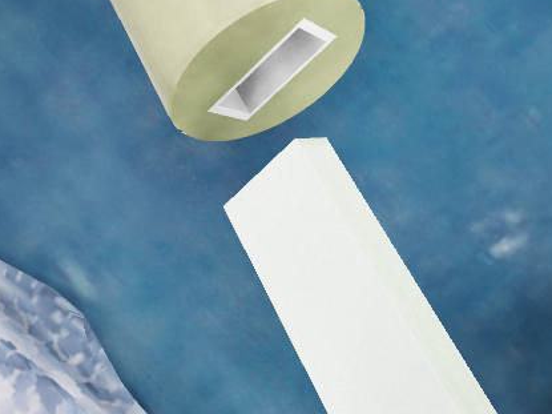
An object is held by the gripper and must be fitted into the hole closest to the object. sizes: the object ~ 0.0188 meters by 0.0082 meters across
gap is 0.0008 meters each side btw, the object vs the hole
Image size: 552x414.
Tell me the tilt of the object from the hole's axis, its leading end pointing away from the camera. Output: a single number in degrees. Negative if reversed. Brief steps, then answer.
Leading end at (274, 172)
30 mm back along its center line: (371, 345)
If it were straight, that would be at (373, 343)
The difference has a component of 1.4 px further from the camera
At about 0.77 px/mm, that's 1.4 / 0.77 = 1.8 mm
Its tail end leans asin(1.8 / 30) = 3° that way, so its leading end points nearer to the camera
Answer: -3
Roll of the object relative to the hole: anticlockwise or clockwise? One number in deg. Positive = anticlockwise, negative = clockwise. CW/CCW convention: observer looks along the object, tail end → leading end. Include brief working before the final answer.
Across its leading end, its midline runs from (240, 204) to (311, 138)
Matched to the hole, that would run from (234, 204) to (316, 138)
So it's rolled about 9° anticlockwise
Answer: 9
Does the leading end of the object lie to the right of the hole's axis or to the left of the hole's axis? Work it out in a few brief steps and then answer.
Leading end at (274, 172), hole at (272, 73)
Gap along the axis ≈ 17.0 mm
Pushed straight in, it lands at (229, 94)
Its miss has a component of 48.4 px to the left
Scale that way ≈ 5.64 px/mm
Offset = 48.4 / 5.64 = 8.6 mm
Answer: Left
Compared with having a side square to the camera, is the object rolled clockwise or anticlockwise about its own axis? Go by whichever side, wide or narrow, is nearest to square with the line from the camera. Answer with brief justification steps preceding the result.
Across its leading end, its midline runs from (240, 204) to (311, 138)
Square to the camera, that would run from (223, 201) to (323, 144)
So it's rolled about 36° anticlockwise
Answer: Anticlockwise
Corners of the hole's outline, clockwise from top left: (217, 105), (298, 27), (327, 41), (250, 113)
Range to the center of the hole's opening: 11.1 cm
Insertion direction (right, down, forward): [-0.48, -0.74, 0.46]
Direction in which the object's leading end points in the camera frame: [-0.48, -0.78, 0.41]
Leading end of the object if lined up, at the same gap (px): (320, 148)
